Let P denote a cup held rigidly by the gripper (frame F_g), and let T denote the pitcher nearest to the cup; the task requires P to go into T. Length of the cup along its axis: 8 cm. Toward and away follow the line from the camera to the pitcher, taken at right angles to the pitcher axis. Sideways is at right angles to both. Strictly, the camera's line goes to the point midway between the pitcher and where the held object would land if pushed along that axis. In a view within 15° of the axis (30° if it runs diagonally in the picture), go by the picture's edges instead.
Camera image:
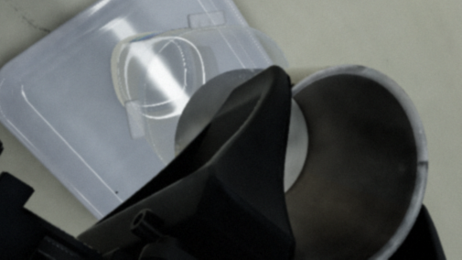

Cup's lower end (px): [245, 142]
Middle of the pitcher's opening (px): [226, 104]
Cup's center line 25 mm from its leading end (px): [270, 149]
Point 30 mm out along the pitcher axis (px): [250, 114]
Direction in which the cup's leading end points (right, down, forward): [-0.47, -0.04, 0.88]
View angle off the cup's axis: 26 degrees
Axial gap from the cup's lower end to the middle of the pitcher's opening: 11 mm
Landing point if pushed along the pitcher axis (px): [237, 137]
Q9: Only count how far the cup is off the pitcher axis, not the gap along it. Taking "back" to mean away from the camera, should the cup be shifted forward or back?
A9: forward
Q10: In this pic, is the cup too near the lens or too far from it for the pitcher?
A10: Too far
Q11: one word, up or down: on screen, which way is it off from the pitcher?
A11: down
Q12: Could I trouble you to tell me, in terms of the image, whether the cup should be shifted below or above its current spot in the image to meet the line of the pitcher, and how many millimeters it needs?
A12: Above, 12 mm
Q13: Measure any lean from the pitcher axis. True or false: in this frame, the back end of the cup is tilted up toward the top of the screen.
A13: True
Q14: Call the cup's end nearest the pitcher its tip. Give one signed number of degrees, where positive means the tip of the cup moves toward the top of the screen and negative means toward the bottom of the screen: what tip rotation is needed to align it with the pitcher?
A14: 6
